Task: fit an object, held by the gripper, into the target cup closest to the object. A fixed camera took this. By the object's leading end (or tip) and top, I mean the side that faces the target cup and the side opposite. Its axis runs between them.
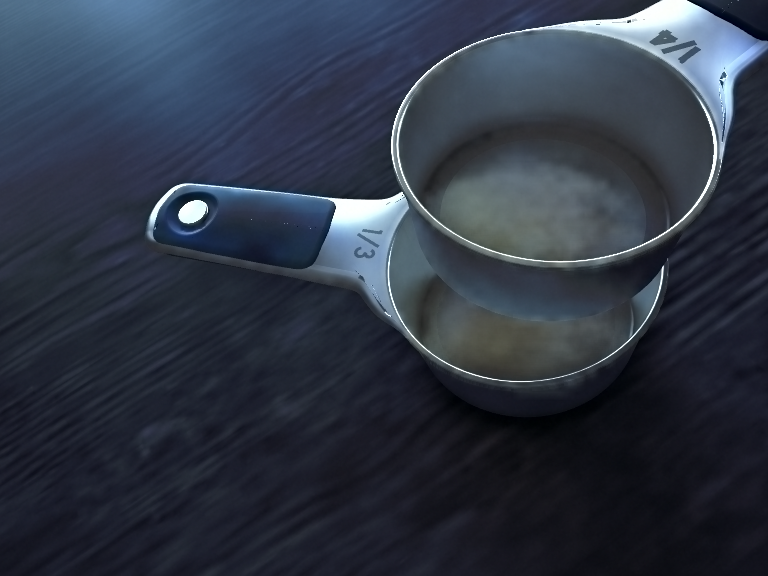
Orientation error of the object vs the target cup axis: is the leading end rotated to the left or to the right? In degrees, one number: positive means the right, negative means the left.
-5.2
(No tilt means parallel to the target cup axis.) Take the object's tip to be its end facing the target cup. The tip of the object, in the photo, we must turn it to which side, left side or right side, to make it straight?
right
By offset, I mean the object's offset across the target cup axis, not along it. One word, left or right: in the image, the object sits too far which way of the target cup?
right
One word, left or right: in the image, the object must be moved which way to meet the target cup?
left
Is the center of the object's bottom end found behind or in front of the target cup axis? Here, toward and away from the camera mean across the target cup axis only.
Behind
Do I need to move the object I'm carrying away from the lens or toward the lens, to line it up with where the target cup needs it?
I need to move it toward the lens.
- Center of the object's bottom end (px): (540,215)
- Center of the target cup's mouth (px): (519,257)
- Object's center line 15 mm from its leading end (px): (546,168)
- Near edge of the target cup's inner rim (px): (524,380)
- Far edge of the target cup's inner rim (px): (516,156)
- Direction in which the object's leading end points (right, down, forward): [0.11, 0.53, 0.84]
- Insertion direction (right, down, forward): [0.20, 0.52, 0.83]
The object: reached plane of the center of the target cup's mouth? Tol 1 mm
No
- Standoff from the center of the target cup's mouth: 0.0145 m
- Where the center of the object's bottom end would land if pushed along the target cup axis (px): (541,252)
